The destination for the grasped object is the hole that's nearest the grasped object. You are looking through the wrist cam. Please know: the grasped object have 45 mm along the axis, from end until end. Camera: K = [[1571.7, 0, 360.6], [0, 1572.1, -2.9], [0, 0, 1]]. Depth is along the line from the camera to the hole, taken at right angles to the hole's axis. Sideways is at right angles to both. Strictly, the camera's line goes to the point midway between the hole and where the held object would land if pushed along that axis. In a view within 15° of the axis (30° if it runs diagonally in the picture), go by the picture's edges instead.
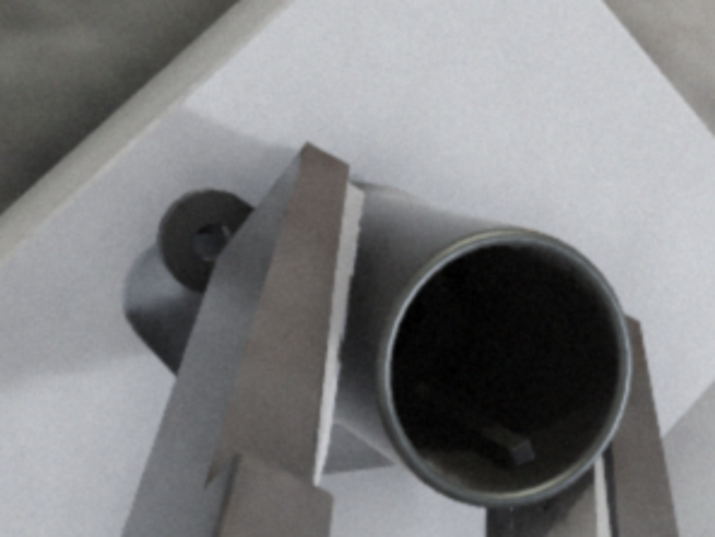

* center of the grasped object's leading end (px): (345,295)
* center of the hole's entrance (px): (327,348)
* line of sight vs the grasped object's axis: 18°
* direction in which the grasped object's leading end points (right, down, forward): [-0.29, 0.06, 0.96]
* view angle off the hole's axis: 18°
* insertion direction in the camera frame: [-0.29, 0.05, 0.96]
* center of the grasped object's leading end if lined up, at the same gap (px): (328,349)
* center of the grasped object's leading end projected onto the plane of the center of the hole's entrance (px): (343,294)
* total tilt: 0°
